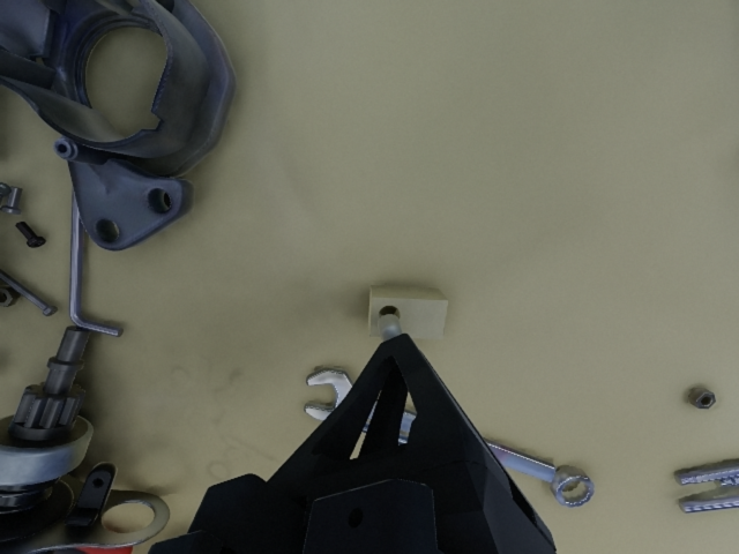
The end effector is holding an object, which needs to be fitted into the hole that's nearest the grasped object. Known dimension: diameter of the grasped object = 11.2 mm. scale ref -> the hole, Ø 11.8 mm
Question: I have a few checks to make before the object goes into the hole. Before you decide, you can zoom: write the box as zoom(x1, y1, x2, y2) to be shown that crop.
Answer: zoom(320, 270, 440, 390)
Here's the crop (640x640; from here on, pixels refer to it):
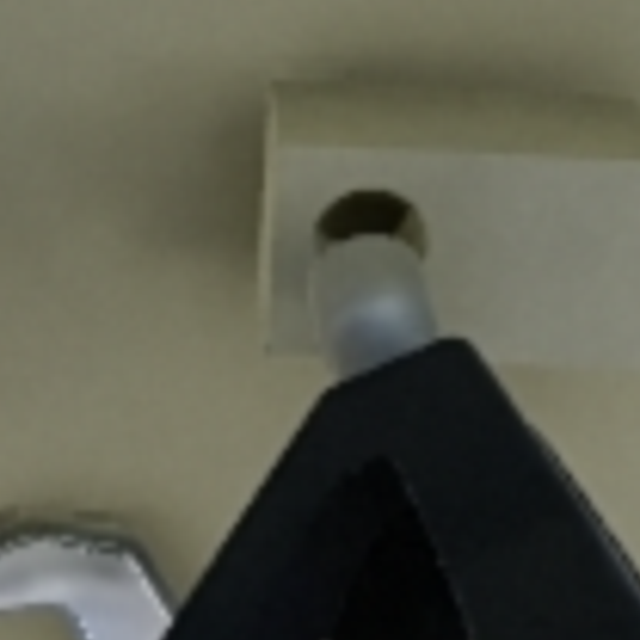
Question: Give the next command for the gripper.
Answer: Tilt the object's rear end 20.3° toward the viewer, pivoting on its leading end. Move the object 1 mm to the right. Then guide it straight in.
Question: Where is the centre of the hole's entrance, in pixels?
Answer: (370, 244)
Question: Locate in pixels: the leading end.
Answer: (366, 278)
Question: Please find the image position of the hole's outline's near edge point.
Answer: (357, 189)
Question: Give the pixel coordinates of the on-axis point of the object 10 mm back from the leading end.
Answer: (382, 352)
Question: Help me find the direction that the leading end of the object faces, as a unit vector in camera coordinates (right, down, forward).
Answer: [-0.10, -0.56, 0.82]
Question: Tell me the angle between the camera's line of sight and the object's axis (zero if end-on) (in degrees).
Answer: 42.9
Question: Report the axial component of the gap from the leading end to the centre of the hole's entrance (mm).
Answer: 9
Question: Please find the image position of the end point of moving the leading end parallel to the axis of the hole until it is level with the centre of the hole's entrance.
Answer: (358, 244)
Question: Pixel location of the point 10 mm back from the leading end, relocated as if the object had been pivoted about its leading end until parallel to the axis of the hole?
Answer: (375, 320)
